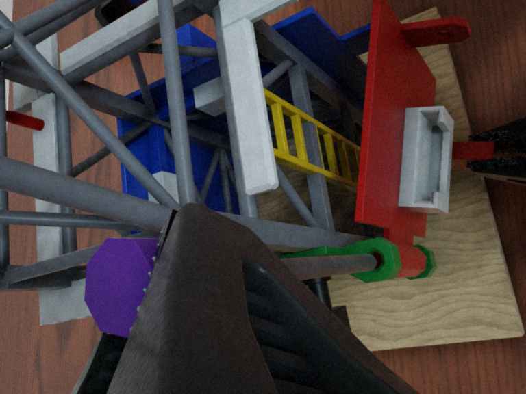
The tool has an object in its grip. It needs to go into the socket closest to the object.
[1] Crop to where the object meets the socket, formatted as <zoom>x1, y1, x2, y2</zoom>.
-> <zoom>320, 210, 420, 310</zoom>
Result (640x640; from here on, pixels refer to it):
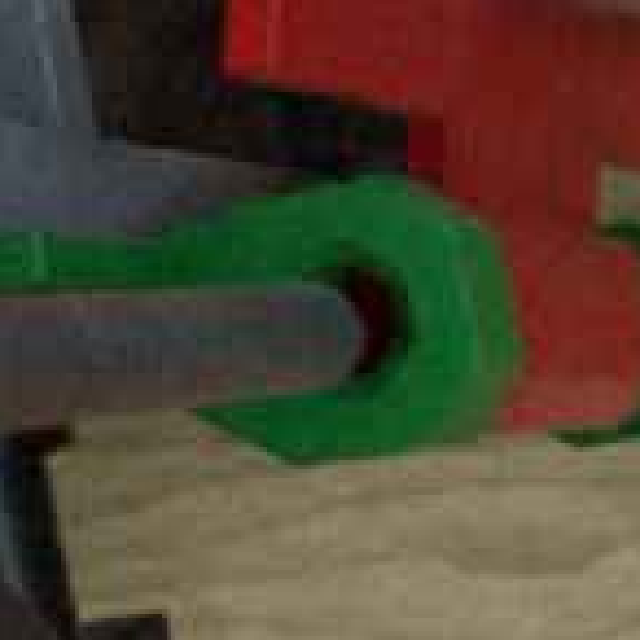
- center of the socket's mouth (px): (334, 320)

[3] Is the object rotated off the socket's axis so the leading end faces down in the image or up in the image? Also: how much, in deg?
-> 3° up
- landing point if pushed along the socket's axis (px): (363, 332)
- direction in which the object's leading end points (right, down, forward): [0.52, 0.08, 0.85]
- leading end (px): (347, 331)

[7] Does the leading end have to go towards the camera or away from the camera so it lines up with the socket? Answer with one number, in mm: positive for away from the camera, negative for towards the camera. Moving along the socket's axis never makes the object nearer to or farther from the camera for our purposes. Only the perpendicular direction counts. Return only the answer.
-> 1.8

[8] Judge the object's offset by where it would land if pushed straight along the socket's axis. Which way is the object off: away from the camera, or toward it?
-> toward
